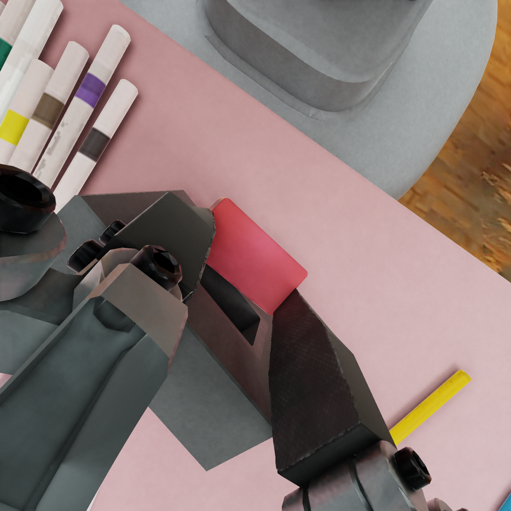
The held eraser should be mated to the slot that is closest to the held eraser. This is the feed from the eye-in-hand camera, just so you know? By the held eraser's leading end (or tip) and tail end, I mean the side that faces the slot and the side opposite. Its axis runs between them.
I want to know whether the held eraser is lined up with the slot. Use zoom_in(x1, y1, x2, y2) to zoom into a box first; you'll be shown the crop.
zoom_in(120, 190, 340, 410)
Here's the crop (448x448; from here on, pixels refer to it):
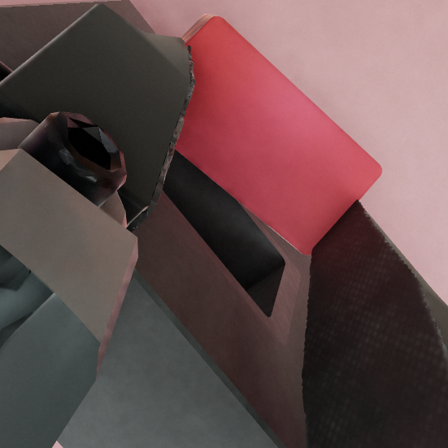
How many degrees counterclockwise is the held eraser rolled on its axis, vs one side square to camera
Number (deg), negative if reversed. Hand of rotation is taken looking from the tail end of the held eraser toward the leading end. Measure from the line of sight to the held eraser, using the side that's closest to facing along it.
16
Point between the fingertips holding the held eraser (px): (256, 129)
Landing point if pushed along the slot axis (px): (197, 189)
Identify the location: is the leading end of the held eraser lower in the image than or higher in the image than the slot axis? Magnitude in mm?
Higher, 0.4 mm
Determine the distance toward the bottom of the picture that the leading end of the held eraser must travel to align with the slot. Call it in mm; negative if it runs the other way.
0.4
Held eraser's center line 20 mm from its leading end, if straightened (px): (307, 107)
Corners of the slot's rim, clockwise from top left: (89, 101), (139, 80), (286, 261), (269, 320)
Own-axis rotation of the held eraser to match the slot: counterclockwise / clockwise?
Clockwise
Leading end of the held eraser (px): (216, 175)
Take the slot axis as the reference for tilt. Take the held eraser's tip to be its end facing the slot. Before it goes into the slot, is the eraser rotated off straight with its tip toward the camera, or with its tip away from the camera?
It's rotated with its tip toward the camera.
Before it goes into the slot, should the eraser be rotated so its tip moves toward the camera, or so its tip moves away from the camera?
It should be rotated so its tip moves away from the camera.
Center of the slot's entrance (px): (199, 191)
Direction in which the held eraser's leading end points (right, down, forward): [-0.67, 0.74, 0.02]
